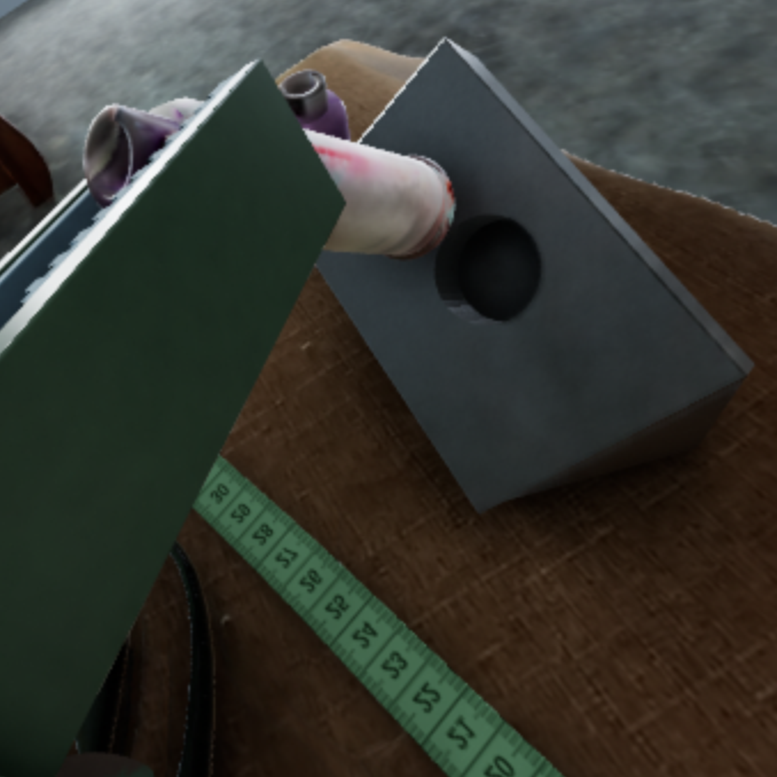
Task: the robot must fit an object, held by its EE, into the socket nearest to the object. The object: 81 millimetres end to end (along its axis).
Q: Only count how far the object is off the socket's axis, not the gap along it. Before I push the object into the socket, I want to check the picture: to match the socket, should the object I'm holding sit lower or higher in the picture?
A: lower
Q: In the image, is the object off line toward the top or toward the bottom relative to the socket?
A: Toward the top
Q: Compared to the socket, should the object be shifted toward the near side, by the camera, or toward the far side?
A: Toward the near side, 16.0 mm.
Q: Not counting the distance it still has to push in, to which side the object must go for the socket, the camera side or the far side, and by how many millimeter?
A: To the camera side, 16.0 mm.
